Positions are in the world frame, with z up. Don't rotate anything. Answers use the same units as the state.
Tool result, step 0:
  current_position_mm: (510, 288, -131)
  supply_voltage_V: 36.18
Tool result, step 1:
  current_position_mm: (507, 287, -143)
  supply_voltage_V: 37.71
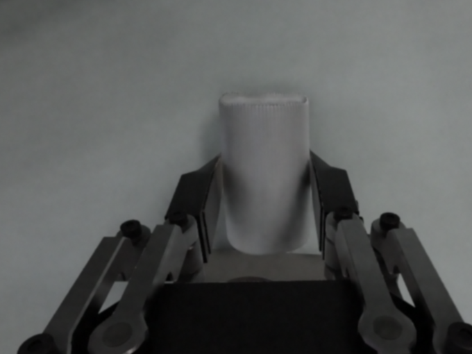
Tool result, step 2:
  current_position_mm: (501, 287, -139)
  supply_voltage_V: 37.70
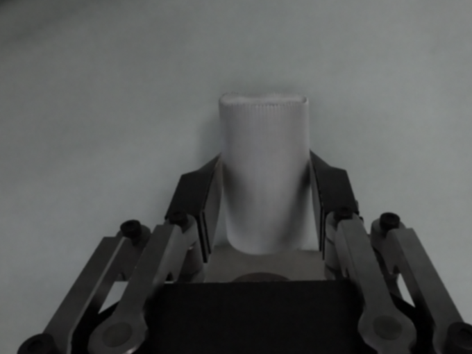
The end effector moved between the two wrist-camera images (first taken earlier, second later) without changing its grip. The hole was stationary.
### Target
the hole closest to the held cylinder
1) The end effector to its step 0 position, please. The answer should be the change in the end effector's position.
(9, 1, 8)
